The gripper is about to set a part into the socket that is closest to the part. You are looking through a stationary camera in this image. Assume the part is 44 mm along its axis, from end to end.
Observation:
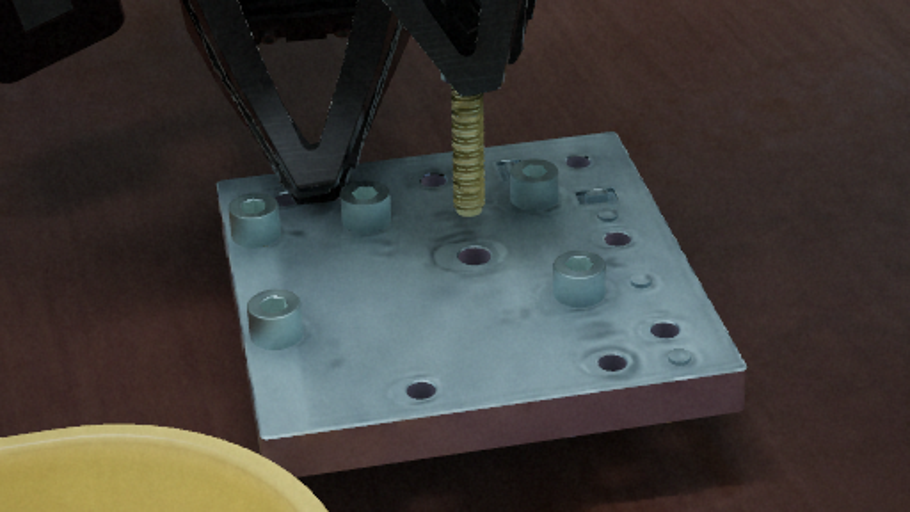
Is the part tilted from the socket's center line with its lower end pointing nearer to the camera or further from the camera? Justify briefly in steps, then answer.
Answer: If it were straight, the part would be seen about 58° from end-on
It's seen about 64° from end-on
Its back end leans 64 - 58 = 6° further from the camera, so its lower end points nearer to the camera
Answer: Nearer
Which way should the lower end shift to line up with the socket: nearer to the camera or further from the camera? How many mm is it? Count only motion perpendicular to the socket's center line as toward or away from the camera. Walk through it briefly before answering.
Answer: Lower end at (468, 211), socket at (474, 255)
Gap along the axis ≈ 7.7 mm
Pushed straight in, it lands at (469, 237)
Its miss has a component of 18.4 px further from the camera
Scale that way ≈ 2.19 px/mm
Offset = 18.4 / 2.19 = 8.4 mm
Answer: 8.4 mm nearer
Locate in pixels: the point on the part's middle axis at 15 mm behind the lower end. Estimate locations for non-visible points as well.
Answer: (467, 155)
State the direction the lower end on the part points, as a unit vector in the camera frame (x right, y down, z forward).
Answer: [0.02, 0.89, 0.45]
